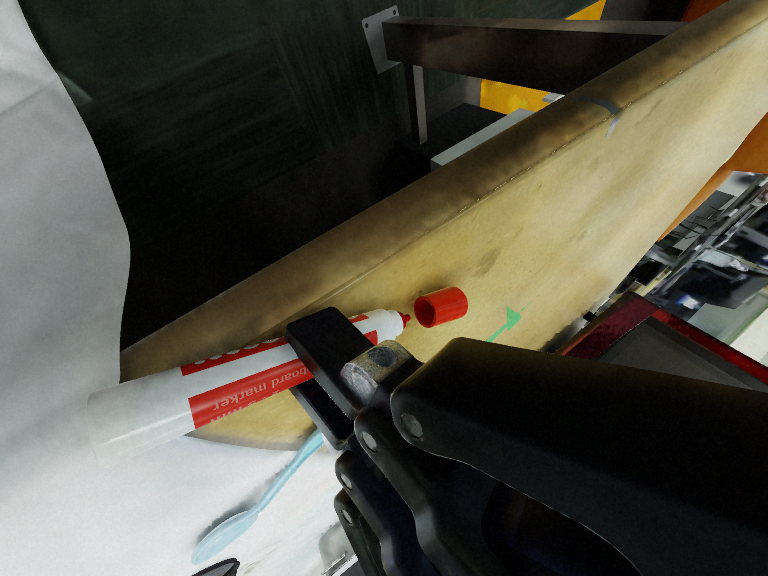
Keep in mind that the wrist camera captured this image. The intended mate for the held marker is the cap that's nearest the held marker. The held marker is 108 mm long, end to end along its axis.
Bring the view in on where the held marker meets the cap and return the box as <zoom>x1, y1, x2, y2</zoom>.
<zoom>340, 260, 460, 380</zoom>
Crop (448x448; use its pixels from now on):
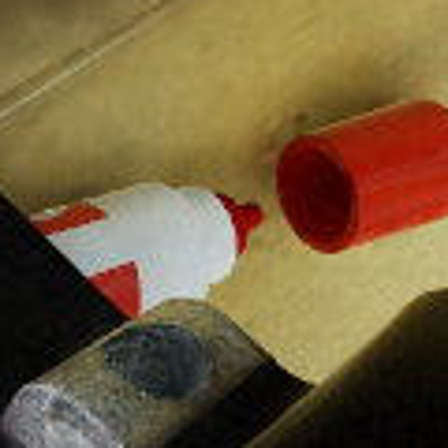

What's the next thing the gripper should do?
Swing the held marker's back end 7° away from the viewer, pivoting on its leading end. Move the held marker 4 mm toward the viewer. Then push it straight in.

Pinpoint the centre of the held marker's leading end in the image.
[255, 214]

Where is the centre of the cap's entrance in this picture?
[314, 195]

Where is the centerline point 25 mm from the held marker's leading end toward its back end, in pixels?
[109, 267]

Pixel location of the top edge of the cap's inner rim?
[298, 147]

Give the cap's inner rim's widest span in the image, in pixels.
101 px

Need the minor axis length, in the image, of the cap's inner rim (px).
65 px

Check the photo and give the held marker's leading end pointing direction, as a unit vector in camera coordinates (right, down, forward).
[0.75, -0.18, 0.64]

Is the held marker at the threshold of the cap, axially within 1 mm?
no

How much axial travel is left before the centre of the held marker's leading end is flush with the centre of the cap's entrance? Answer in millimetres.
7 mm

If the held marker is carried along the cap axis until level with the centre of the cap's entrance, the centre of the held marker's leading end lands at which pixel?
[296, 200]
